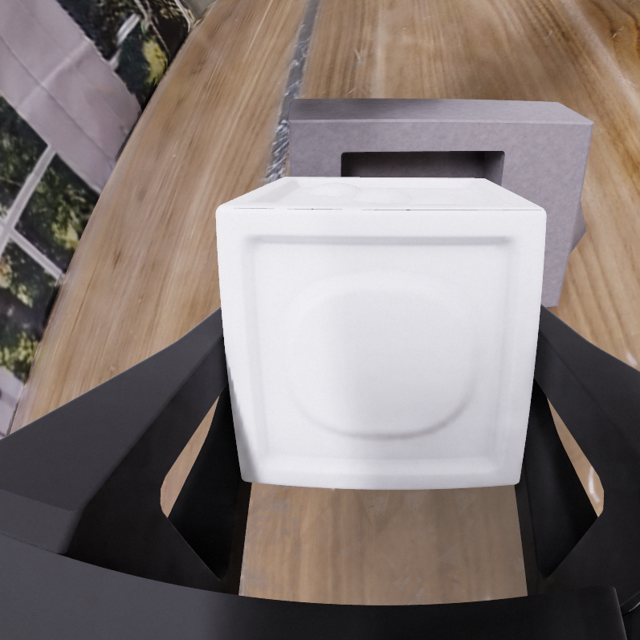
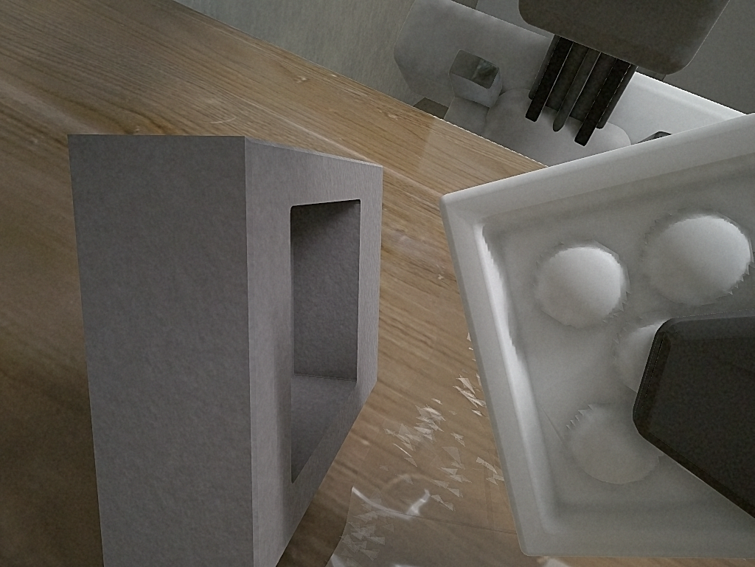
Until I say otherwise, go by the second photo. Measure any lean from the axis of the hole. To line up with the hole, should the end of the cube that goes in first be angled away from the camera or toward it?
toward

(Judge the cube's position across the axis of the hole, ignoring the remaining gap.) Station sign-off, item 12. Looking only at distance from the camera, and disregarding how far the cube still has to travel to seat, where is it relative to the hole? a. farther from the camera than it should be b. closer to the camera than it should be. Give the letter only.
b

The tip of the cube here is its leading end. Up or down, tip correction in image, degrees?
Up 13°

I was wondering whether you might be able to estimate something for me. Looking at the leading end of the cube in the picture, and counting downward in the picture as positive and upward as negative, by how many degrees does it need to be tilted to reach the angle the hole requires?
-13°
